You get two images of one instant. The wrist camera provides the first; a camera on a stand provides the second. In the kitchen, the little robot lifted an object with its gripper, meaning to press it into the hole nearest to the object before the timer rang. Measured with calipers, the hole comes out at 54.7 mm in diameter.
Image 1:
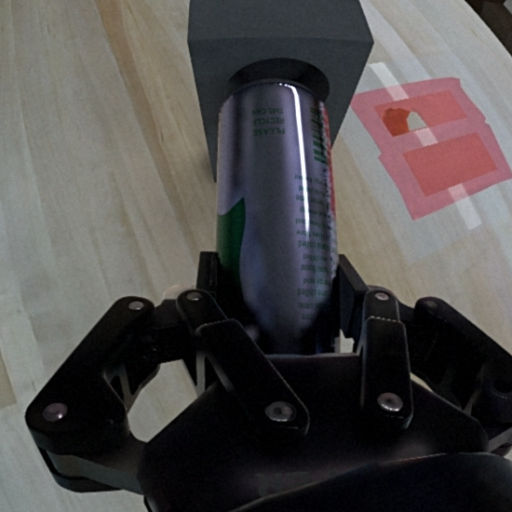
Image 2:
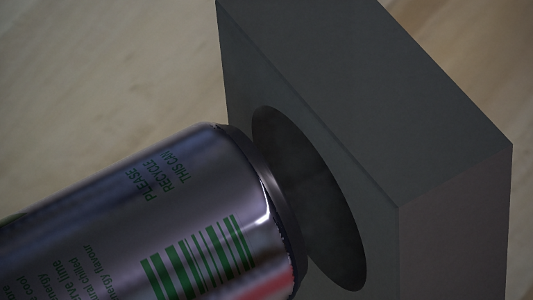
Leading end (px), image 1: (272, 105)
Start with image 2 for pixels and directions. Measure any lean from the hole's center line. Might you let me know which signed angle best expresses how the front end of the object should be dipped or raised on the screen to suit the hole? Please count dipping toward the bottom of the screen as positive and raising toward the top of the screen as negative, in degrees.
-2°
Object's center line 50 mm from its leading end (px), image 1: (275, 197)
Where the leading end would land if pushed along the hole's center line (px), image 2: (299, 182)
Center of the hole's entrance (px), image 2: (307, 198)
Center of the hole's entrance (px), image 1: (277, 93)
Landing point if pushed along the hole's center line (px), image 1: (270, 89)
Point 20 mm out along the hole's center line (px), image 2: (243, 234)
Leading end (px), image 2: (265, 200)
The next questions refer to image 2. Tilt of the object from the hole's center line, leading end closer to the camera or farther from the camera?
Closer
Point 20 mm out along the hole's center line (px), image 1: (280, 124)
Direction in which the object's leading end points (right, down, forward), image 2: [0.86, -0.43, 0.26]
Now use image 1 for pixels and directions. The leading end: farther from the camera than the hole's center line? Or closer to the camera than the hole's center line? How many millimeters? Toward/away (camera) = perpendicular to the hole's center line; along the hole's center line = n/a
Closer, 4 mm
